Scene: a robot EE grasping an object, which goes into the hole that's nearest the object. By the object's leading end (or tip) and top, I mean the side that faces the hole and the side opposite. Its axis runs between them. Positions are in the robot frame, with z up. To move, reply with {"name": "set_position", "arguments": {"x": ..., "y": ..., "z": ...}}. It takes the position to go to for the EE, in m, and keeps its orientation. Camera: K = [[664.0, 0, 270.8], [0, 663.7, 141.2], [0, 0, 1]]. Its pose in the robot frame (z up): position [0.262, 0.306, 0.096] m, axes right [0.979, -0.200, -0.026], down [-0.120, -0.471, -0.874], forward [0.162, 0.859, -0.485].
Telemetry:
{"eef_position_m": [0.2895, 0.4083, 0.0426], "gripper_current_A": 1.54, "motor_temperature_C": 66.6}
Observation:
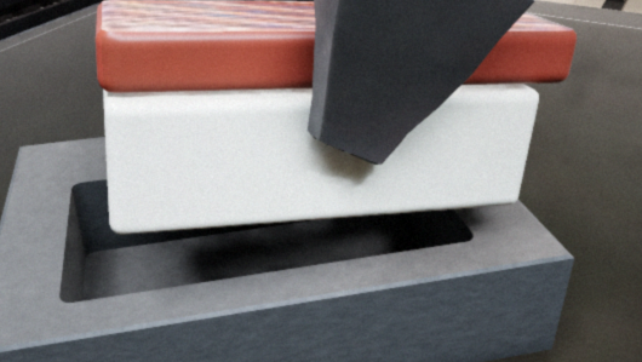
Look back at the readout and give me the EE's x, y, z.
[0.2895, 0.4083, 0.0426]
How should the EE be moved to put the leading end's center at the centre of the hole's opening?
{"name": "set_position", "arguments": {"x": 0.2818, "y": 0.4123, "z": 0.0339}}
